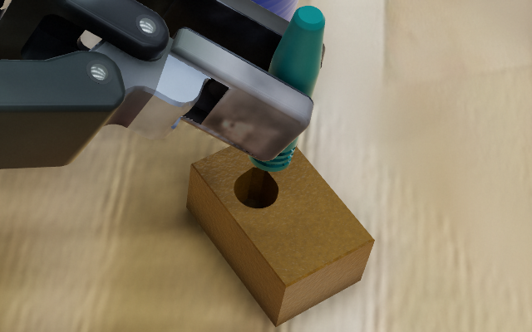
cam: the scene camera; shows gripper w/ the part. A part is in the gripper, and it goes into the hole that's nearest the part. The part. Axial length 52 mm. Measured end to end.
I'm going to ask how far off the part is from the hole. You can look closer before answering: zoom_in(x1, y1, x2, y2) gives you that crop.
zoom_in(140, 10, 440, 310)
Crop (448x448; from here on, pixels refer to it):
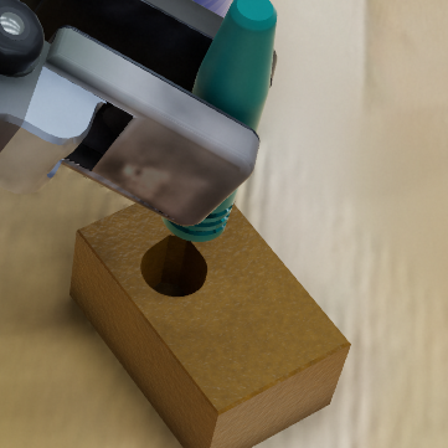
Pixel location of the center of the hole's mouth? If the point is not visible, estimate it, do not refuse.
(174, 265)
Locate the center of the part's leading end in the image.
(194, 212)
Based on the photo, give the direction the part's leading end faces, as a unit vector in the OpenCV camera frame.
[-0.18, 0.59, 0.79]
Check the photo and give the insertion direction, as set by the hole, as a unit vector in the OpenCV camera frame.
[-0.12, 0.60, 0.79]
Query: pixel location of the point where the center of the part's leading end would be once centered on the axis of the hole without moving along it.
(191, 179)
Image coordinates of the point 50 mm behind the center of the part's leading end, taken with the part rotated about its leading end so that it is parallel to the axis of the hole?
(235, 9)
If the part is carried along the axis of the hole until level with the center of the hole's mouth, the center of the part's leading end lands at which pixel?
(177, 297)
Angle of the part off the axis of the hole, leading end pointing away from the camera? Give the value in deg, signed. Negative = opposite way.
0.2
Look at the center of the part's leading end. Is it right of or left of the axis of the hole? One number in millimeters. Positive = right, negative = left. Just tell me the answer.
1.7
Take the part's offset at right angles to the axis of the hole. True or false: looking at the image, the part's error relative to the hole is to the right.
True
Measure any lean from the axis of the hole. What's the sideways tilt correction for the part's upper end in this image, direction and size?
Left, 3.3°
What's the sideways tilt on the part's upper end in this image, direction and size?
Right, 3.3°
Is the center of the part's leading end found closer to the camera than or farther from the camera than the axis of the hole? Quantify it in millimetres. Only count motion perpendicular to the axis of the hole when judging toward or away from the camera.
closer, 7.2 mm
